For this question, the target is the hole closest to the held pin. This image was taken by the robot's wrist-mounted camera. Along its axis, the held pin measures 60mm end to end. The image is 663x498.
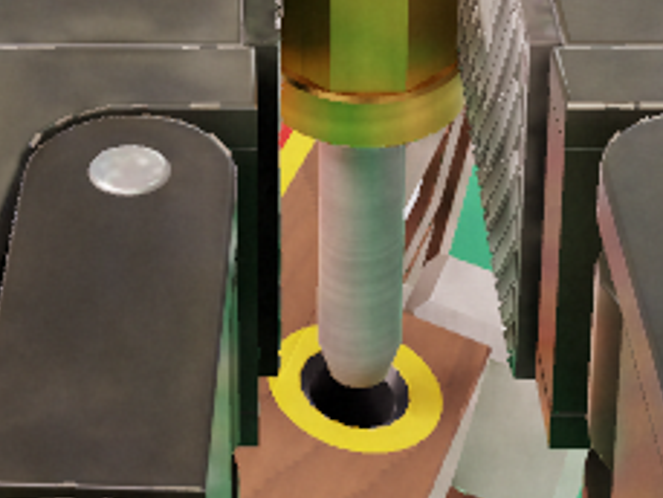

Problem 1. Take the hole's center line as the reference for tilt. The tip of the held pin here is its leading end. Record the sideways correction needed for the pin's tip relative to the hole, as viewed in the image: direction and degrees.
Left, 11°
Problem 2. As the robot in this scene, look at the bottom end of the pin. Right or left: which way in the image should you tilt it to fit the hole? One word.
left
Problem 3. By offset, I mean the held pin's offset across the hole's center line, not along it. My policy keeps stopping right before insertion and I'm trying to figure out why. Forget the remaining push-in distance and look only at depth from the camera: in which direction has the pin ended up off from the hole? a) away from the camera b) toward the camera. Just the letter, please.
b
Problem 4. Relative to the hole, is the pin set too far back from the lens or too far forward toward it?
Too far forward toward the lens, 1.8 mm.
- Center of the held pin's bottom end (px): [359, 371]
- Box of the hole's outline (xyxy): [307, 351, 403, 422]
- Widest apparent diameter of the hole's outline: 100 px
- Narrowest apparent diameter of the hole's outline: 68 px
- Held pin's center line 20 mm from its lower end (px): [362, 140]
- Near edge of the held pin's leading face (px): [352, 394]
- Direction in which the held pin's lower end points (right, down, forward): [0.02, 0.91, 0.41]
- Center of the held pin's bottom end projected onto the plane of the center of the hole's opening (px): [350, 402]
